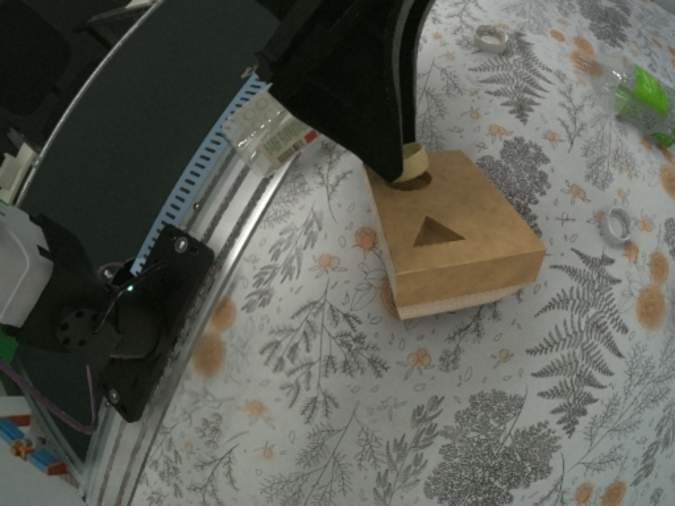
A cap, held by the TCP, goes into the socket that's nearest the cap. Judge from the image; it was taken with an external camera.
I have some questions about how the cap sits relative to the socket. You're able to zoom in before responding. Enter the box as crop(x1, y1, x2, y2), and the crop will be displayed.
crop(340, 110, 480, 250)
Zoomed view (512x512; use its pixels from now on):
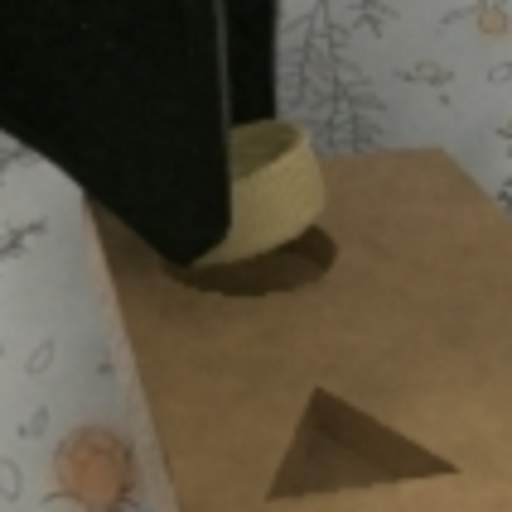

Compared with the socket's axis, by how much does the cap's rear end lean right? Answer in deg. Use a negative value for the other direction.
-17.5

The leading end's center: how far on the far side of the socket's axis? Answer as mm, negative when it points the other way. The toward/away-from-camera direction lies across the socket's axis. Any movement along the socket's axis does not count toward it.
0
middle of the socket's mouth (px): (245, 250)
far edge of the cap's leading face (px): (247, 195)
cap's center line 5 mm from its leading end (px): (236, 201)
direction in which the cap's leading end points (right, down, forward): [0.41, 0.76, 0.50]
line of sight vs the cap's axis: 68.4°
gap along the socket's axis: 5 mm
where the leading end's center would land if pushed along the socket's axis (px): (247, 249)
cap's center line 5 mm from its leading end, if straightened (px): (245, 200)
